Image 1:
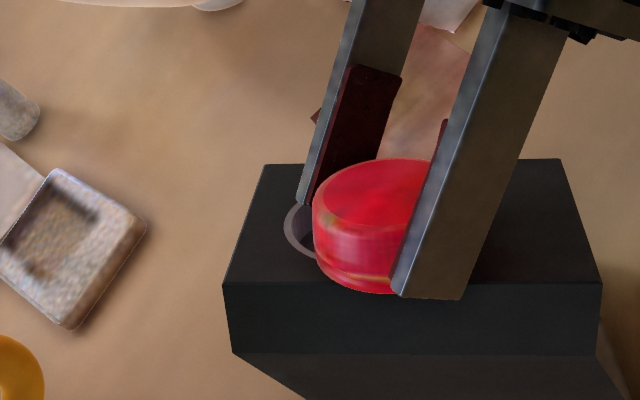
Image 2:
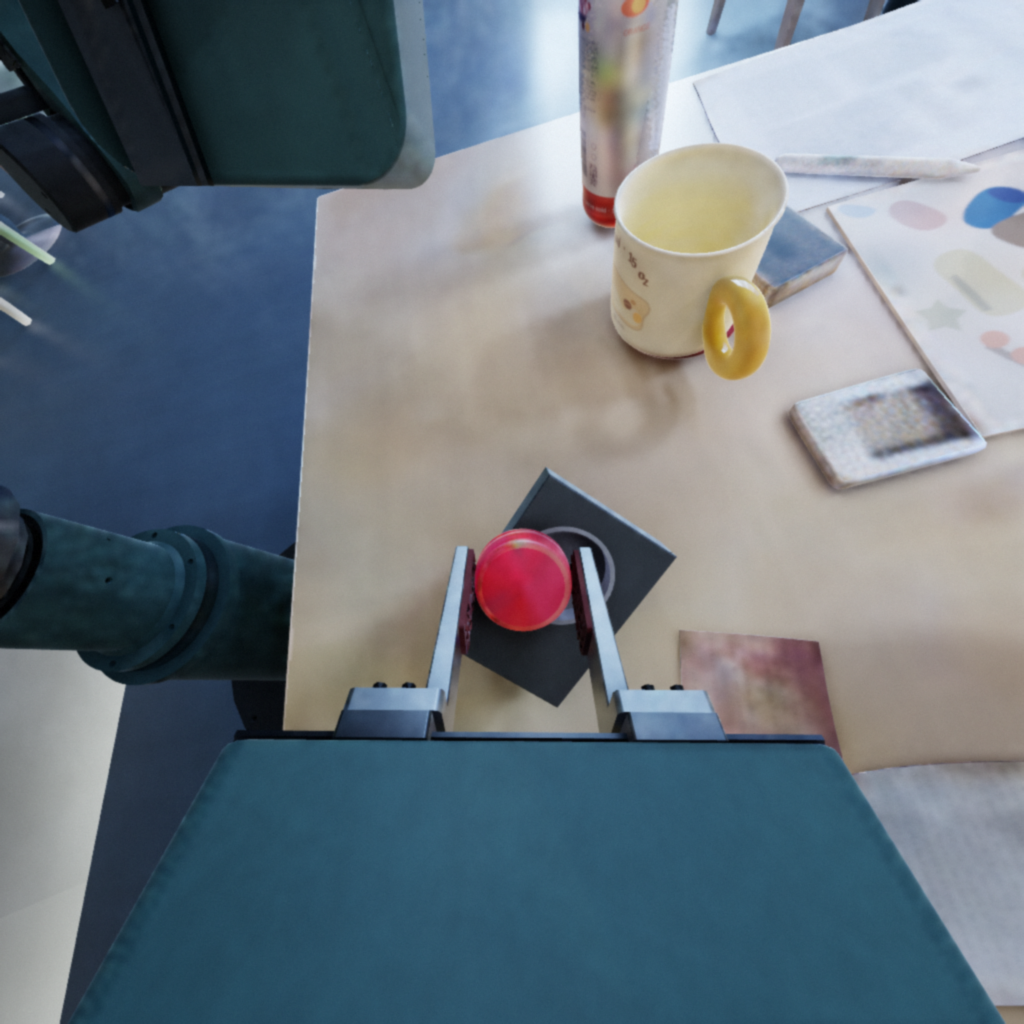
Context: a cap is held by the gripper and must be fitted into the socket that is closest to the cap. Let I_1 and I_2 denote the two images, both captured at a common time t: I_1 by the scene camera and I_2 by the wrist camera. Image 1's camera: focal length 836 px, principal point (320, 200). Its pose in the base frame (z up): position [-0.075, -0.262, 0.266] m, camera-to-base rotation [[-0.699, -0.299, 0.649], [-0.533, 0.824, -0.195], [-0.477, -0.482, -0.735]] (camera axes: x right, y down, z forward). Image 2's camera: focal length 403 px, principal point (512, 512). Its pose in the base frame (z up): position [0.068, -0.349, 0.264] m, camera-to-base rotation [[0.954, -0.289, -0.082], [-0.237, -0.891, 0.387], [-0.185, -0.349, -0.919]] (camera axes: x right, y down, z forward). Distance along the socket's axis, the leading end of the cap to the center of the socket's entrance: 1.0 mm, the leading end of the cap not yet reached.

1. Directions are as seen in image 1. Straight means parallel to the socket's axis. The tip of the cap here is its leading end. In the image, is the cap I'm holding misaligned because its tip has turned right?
Yes
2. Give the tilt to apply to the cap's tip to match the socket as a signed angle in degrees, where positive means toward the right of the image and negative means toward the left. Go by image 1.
-3°
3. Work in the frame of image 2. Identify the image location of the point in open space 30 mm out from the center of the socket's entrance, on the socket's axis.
(571, 609)
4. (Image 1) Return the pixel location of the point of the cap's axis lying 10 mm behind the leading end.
(391, 214)
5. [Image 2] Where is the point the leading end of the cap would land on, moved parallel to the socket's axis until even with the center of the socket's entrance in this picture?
(522, 572)
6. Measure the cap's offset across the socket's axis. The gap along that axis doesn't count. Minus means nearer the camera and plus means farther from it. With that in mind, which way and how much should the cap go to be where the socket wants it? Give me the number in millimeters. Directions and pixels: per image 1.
+16 mm
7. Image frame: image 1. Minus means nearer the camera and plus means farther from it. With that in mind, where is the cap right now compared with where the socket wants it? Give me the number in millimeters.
-16 mm
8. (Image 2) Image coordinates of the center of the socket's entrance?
(562, 577)
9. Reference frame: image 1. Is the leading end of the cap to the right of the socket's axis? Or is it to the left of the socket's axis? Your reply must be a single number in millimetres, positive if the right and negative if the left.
7
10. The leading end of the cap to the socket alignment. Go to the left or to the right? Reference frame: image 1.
Left
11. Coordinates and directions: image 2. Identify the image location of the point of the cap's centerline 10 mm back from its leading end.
(522, 581)
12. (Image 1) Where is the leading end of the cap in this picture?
(394, 247)
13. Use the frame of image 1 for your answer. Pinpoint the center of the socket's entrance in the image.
(367, 219)
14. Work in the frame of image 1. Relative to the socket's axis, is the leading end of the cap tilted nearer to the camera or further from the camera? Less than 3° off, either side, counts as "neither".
neither
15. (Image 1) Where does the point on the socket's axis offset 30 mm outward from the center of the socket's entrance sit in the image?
(362, 121)
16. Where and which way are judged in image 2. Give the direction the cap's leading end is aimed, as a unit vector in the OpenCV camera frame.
[0.01, -0.19, 0.98]
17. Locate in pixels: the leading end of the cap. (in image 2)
(522, 573)
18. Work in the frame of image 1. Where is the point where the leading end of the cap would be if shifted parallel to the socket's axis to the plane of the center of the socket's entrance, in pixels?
(394, 250)
